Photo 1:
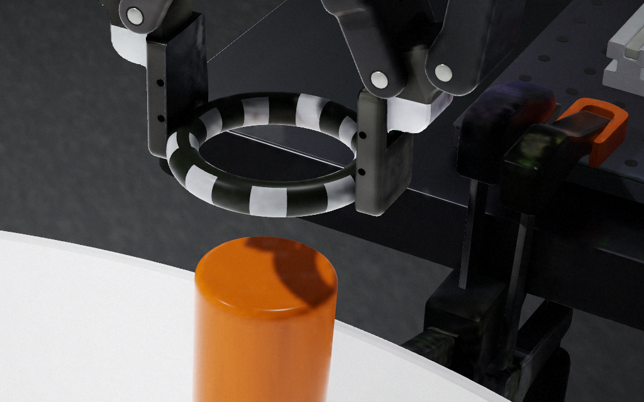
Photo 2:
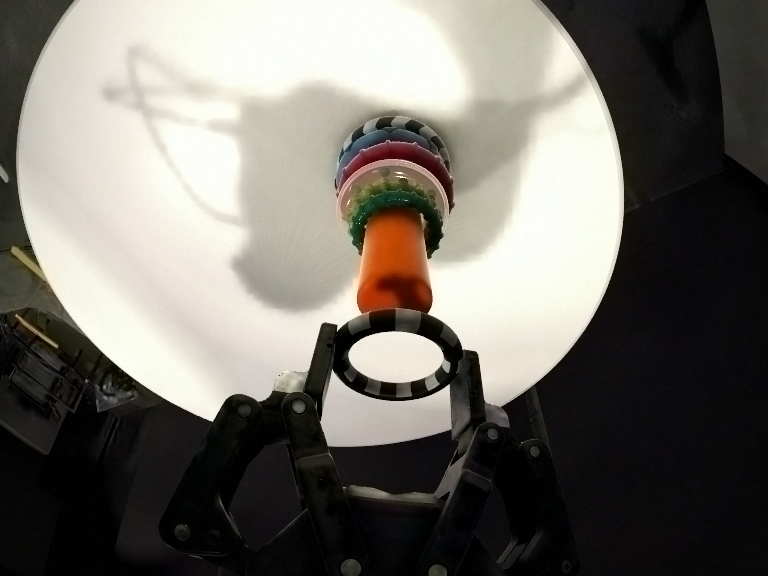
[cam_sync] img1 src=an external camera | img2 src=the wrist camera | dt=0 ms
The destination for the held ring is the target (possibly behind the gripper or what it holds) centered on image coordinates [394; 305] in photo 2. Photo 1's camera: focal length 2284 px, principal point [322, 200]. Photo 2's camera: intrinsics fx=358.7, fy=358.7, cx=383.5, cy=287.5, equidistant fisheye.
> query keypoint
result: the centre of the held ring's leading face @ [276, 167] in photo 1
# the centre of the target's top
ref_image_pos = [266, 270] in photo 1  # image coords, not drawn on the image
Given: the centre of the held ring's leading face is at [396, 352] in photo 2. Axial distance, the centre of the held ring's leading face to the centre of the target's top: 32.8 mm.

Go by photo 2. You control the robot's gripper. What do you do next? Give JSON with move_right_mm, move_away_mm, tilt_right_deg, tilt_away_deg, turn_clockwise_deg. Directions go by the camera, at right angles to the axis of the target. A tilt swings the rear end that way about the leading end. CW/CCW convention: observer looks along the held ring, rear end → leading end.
{"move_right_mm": -0.6, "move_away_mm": 1.9, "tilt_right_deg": 1, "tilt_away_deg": 1, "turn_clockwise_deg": 0}
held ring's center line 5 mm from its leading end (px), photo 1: [276, 151]
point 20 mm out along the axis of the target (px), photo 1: [269, 209]
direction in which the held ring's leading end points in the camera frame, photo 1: [-0.04, 0.86, 0.50]
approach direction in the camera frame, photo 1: [-0.06, 0.85, 0.53]
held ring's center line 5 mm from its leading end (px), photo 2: [395, 360]
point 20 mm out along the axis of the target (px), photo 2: [394, 333]
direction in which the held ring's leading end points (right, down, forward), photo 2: [0.04, -0.64, 0.76]
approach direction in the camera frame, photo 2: [0.02, -0.66, 0.75]
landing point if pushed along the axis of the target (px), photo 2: [395, 302]
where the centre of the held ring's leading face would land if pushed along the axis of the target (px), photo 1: [270, 266]
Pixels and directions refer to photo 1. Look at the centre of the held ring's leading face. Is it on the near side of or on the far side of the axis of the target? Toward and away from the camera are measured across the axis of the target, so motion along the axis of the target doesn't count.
far side
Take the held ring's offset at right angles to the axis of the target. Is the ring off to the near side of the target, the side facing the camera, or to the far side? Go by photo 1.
far
